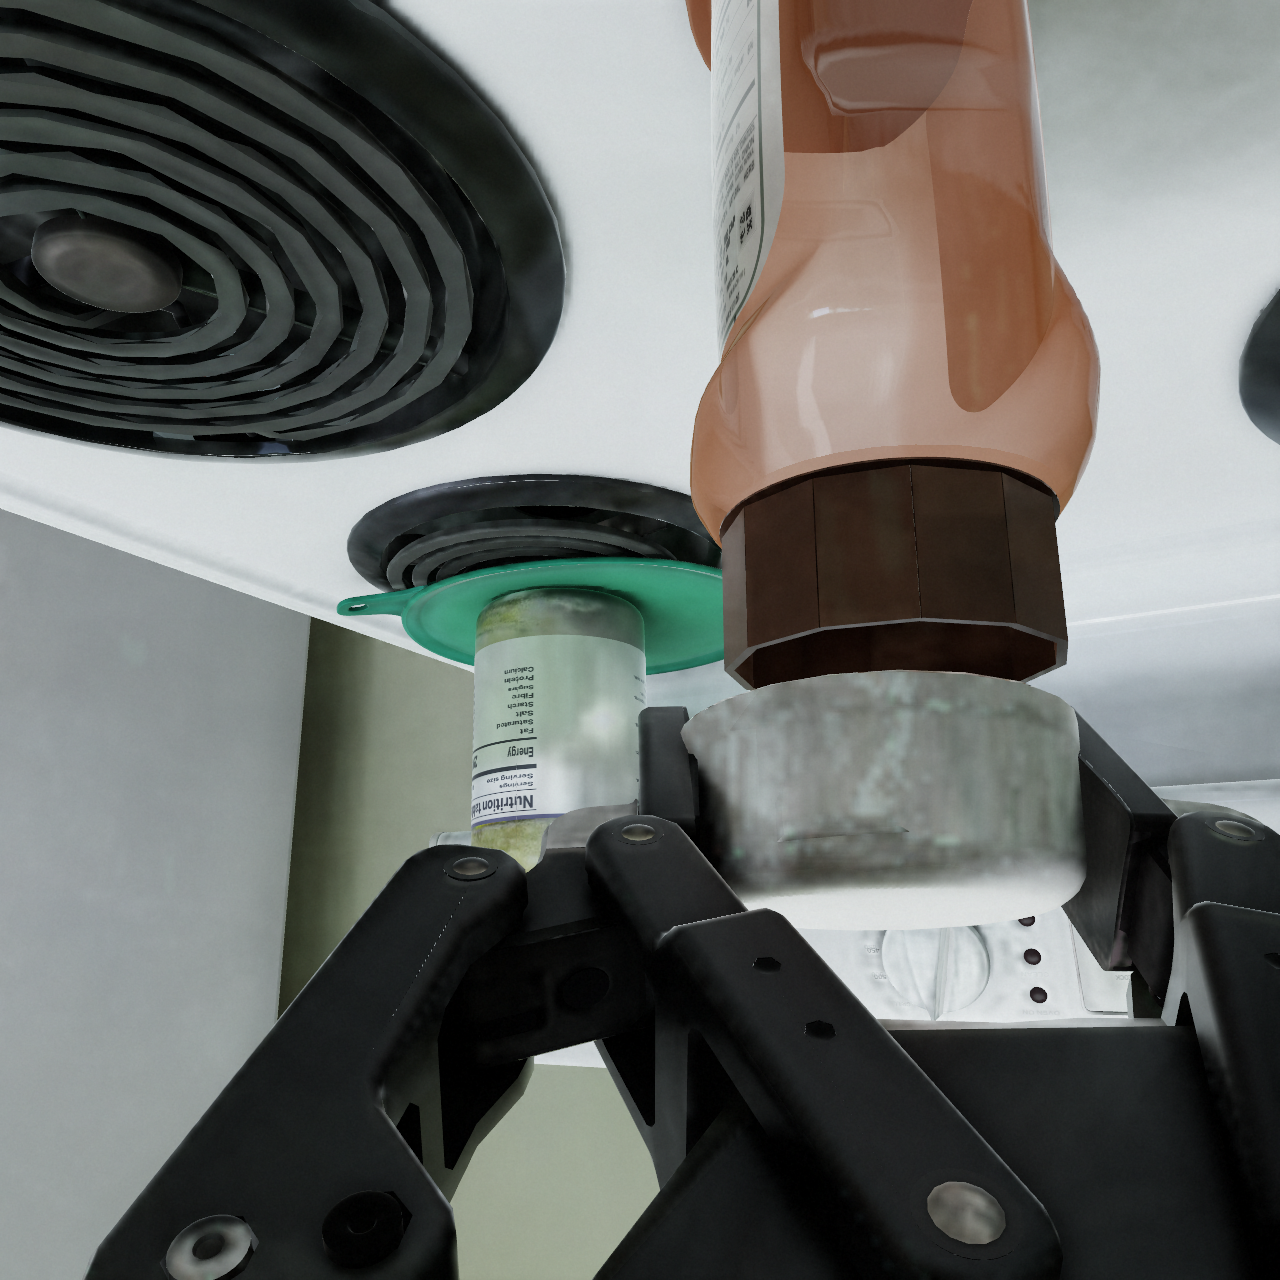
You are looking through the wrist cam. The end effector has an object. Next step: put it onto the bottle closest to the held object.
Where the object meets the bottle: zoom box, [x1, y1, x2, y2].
[600, 520, 1230, 1150]
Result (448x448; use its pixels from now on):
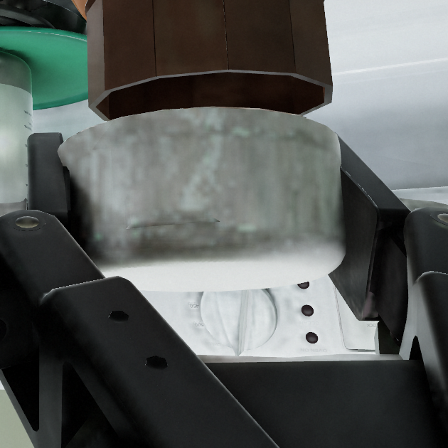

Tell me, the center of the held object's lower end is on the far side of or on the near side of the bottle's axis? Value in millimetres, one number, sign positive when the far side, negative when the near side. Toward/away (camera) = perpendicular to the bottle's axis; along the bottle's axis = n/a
0

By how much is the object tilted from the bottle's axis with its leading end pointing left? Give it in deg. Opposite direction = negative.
+1

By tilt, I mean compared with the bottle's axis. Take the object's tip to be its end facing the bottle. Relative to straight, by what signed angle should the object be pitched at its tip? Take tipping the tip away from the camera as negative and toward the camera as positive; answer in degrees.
+6°

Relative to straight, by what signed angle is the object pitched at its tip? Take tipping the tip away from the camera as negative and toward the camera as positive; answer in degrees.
-6°

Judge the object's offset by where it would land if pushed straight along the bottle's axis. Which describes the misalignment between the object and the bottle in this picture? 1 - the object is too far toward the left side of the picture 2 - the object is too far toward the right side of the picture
1

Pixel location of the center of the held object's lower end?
[192, 153]

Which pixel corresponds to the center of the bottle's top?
[208, 105]

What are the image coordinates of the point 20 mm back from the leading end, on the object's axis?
[200, 255]

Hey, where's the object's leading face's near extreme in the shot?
[188, 106]

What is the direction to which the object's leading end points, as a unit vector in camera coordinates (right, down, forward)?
[0.01, -0.93, 0.37]

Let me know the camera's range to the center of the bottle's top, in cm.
15.9 cm

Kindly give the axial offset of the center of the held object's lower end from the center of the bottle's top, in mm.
10 mm

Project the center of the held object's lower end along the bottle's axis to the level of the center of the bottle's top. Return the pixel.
[190, 106]

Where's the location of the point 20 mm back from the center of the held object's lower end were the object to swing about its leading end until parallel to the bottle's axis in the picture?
[198, 256]
